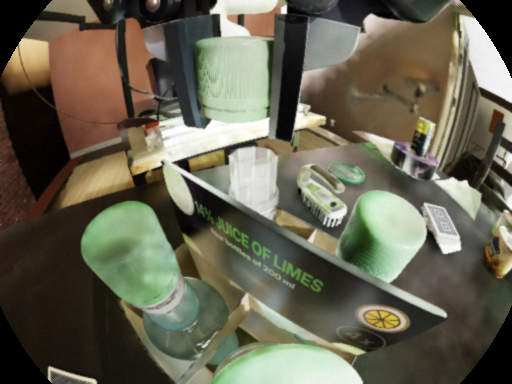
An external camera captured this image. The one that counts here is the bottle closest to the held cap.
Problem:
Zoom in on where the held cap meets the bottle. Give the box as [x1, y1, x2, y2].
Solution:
[140, 30, 420, 310]
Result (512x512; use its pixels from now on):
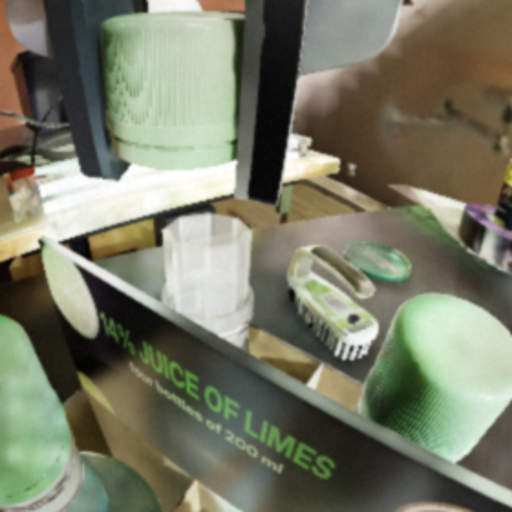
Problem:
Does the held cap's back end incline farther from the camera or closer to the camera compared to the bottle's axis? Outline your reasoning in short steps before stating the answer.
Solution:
If it were straight, the held cap would be seen about 79° from end-on
It's seen about 67° from end-on
Its back end leans 79 - 67 = 12° closer to the camera, so its bottom points farther from the camera
Answer: closer
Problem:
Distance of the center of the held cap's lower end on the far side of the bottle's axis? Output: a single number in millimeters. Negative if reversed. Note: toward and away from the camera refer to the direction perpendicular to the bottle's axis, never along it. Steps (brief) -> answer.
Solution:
Bottom at (182, 139), bottle at (206, 229)
Gap along the axis ≈ 23.2 mm
Pushed straight on, it lands at (186, 250)
Its miss has a component of 19.7 px closer to the camera
Scale that way ≈ 2.06 px/mm
Offset = 19.7 / 2.06 = 9.6 mm
Answer: -9.6
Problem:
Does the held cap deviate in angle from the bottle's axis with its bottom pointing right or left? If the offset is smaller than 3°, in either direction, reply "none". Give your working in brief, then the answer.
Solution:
Bottom at (182, 139)
20 mm back along its center line: (181, 30)
If it were straight, that would be at (179, 30)
The difference has a component of 2.8 px right
At about 6.19 px/mm, that's 2.8 / 6.19 = 0.5 mm
Its back end leans asin(0.5 / 20) = 1° that way, so its bottom points left
Answer: none
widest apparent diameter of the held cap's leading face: 139 px
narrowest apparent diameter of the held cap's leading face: 54 px
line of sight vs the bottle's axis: 64°
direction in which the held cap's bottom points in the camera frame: [-0.03, 0.66, 0.75]
